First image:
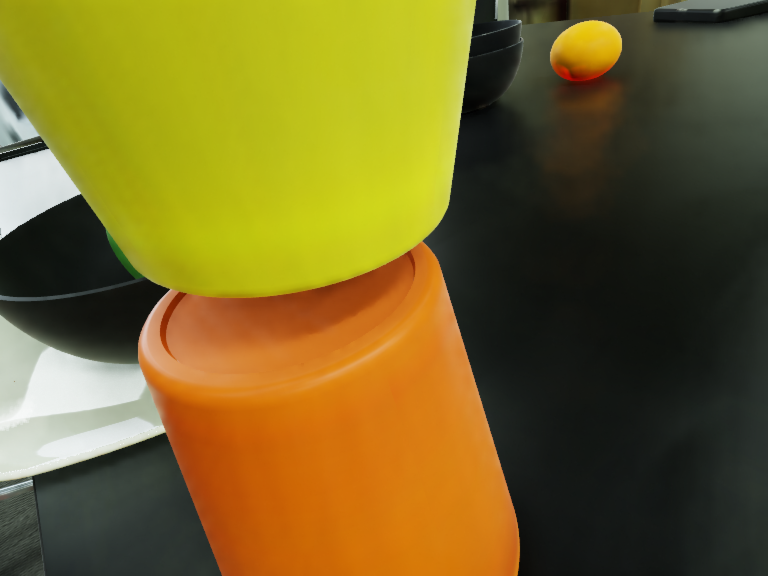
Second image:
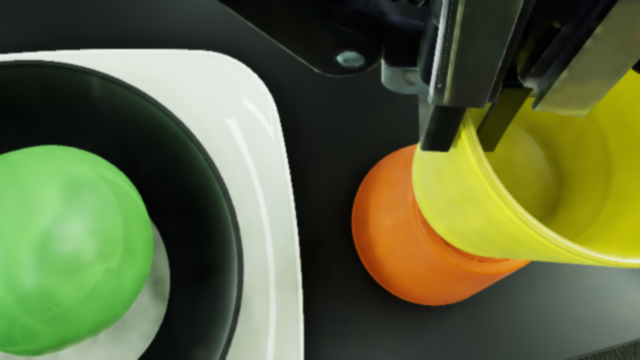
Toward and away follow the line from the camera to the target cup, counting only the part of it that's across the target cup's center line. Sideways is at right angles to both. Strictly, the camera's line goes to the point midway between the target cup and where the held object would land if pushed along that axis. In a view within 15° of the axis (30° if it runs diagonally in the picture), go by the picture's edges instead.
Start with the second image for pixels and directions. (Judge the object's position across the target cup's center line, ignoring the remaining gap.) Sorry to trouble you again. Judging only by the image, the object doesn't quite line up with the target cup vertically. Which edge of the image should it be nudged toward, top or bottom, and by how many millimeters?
Bottom, 6.4 mm
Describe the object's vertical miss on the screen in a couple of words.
Too far up
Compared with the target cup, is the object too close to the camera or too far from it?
Too close
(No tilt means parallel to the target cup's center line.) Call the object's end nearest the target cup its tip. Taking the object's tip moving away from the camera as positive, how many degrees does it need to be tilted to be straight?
4.5°
